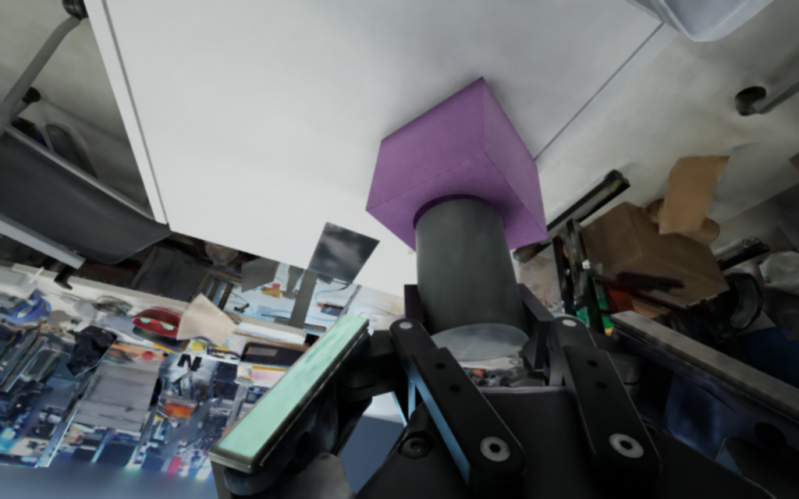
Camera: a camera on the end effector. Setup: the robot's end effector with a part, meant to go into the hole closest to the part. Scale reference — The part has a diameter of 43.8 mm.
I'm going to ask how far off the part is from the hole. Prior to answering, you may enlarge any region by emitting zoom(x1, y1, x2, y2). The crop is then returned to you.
zoom(360, 140, 580, 360)
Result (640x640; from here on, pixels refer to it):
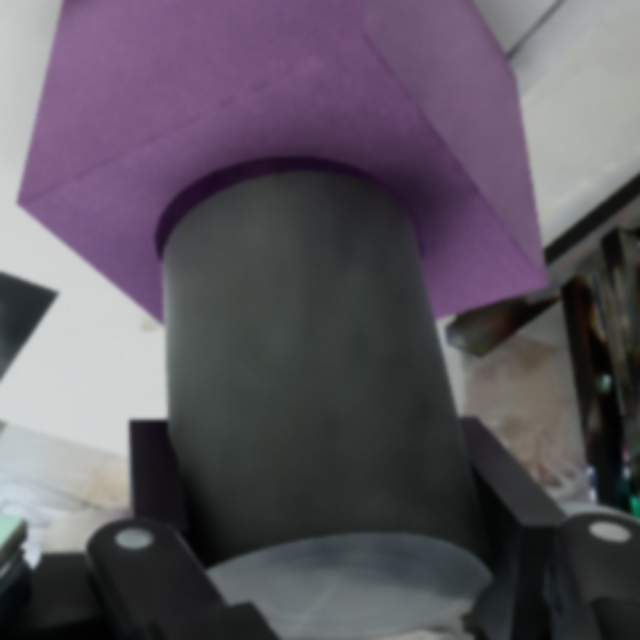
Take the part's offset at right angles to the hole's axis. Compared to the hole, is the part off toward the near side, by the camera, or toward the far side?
Toward the near side, 2.8 mm.
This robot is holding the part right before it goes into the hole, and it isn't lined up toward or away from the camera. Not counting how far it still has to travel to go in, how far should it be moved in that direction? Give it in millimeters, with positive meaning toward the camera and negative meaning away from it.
-2.8 mm
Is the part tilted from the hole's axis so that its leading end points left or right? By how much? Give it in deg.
7° left
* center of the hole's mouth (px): (287,249)
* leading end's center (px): (286,254)
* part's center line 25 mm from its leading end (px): (303,374)
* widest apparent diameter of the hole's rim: 269 px
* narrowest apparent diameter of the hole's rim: 168 px
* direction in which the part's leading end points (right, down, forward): [-0.01, -0.81, 0.58]
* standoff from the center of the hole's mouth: 0.0034 m
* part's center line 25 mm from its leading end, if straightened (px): (283,374)
